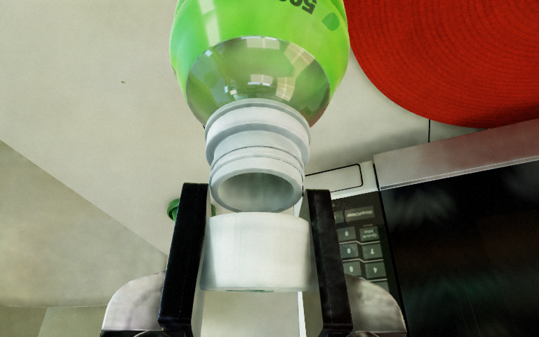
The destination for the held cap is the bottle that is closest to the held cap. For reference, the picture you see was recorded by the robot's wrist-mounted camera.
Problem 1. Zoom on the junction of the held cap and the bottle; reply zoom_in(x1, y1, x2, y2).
zoom_in(160, 107, 390, 337)
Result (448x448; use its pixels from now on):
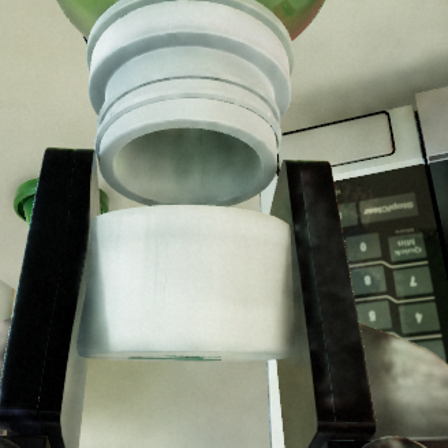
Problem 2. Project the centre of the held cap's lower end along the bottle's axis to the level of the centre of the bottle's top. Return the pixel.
(189, 183)
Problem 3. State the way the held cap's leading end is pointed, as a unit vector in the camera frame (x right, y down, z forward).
[0.00, -0.93, 0.36]
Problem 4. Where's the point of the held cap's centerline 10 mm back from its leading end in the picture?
(186, 301)
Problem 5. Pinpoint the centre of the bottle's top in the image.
(188, 170)
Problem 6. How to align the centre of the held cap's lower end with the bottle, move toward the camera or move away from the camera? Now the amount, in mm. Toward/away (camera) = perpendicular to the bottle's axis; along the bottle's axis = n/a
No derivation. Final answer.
4 mm toward
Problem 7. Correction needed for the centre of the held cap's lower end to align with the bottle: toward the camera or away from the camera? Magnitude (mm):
4 mm toward
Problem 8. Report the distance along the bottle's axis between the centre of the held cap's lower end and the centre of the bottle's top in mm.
7 mm
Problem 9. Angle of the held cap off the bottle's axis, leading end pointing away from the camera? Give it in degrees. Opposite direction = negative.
-14
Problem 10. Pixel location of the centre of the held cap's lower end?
(187, 228)
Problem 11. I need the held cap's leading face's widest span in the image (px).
214
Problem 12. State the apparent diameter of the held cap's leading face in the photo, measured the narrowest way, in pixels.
47
